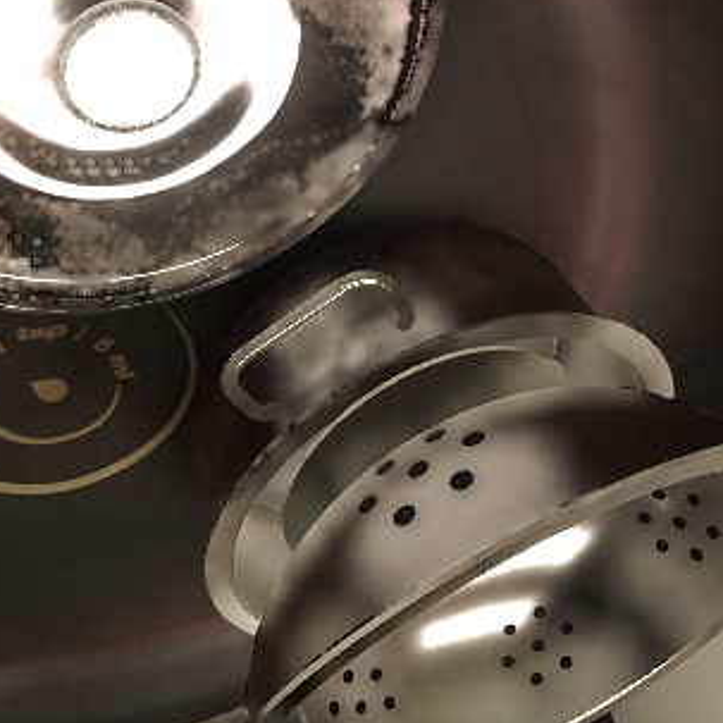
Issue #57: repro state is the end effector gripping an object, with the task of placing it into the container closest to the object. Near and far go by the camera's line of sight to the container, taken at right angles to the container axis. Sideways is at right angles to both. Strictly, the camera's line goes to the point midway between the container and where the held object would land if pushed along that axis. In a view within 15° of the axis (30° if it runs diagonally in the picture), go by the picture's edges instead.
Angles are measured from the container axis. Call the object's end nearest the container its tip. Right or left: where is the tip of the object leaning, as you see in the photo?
left
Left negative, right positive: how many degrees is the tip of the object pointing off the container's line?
-2°
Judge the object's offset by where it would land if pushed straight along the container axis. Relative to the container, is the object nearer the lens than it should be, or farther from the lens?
Nearer
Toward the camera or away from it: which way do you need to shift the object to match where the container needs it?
Away
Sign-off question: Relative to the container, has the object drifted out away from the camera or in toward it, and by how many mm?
In toward the camera, 19.8 mm
